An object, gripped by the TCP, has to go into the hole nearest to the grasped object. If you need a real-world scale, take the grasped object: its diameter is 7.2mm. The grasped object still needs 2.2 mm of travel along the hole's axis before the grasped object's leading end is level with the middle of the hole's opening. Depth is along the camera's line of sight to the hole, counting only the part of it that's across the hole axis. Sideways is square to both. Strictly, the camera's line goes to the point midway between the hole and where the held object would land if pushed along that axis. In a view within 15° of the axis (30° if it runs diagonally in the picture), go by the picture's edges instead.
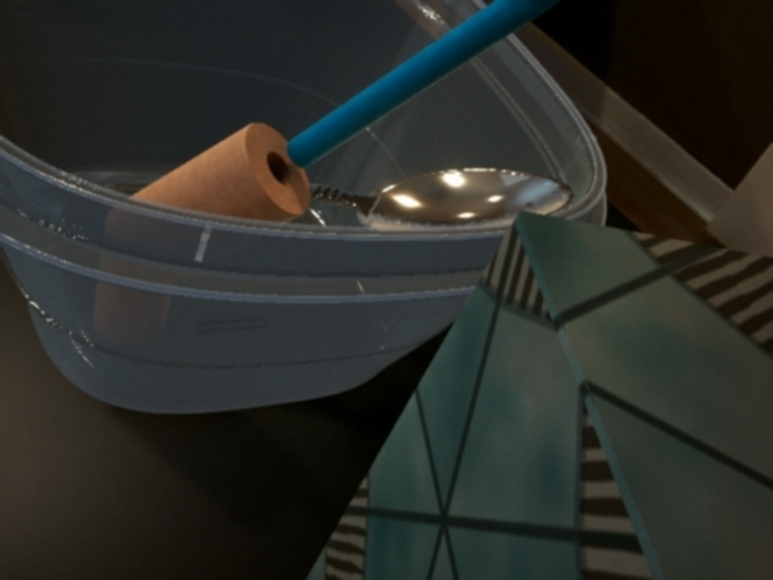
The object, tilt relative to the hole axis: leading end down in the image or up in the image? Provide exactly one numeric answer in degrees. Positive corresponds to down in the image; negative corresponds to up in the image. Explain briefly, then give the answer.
Leading end at (294, 156)
50 mm back along its center line: (473, 37)
If it were straight, that would be at (482, 50)
The difference has a component of 16.0 px up in the image
At about 4.95 px/mm, that's 16.0 / 4.95 = 3.2 mm
Its rear end leans asin(3.2 / 50) = 4° that way, so its leading end points down in the image
Final answer: 4
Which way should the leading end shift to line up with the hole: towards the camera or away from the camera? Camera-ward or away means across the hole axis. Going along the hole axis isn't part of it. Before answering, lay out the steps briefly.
Leading end at (294, 156), hole at (279, 168)
Gap along the axis ≈ 2.2 mm
Pushed straight in, it lands at (287, 160)
Its miss has a component of 11.2 px away from the camera
Scale that way ≈ 1.97 px/mm
Offset = 11.2 / 1.97 = 5.7 mm
Final answer: Towards
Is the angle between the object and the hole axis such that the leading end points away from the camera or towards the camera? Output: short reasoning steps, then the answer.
If it were straight, the object would be seen about 64° from end-on
It's seen about 62° from end-on
Its rear end leans 64 - 62 = 2° towards the camera, so its leading end points away from the camera
Final answer: Away
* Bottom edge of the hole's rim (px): (288, 184)
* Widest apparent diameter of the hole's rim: 38 px
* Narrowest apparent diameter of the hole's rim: 17 px
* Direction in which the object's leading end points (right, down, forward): [-0.79, 0.41, 0.46]
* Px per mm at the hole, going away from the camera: 2.0
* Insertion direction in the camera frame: [-0.83, 0.37, 0.42]
